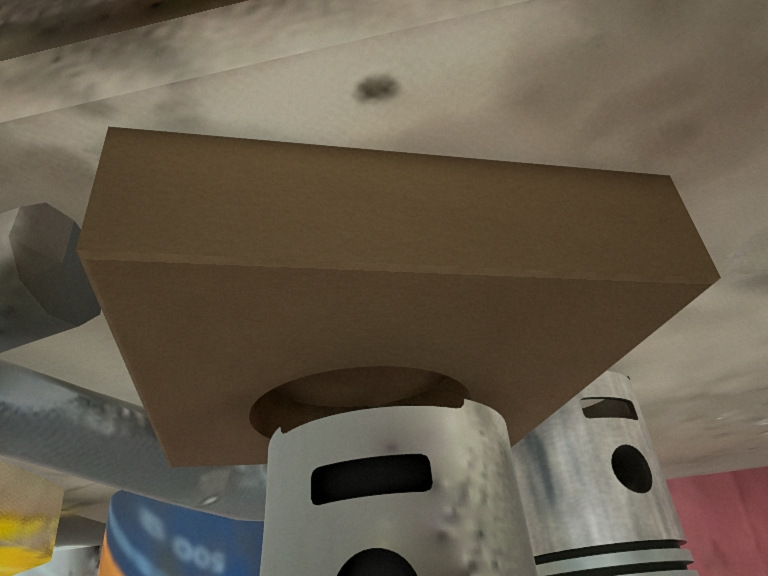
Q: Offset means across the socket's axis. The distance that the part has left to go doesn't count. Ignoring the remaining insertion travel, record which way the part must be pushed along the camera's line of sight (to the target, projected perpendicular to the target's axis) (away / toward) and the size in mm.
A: Away, 7.5 mm
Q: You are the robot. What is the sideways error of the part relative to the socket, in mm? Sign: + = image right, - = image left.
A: +5.9 mm
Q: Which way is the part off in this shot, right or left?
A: It's off to the right.
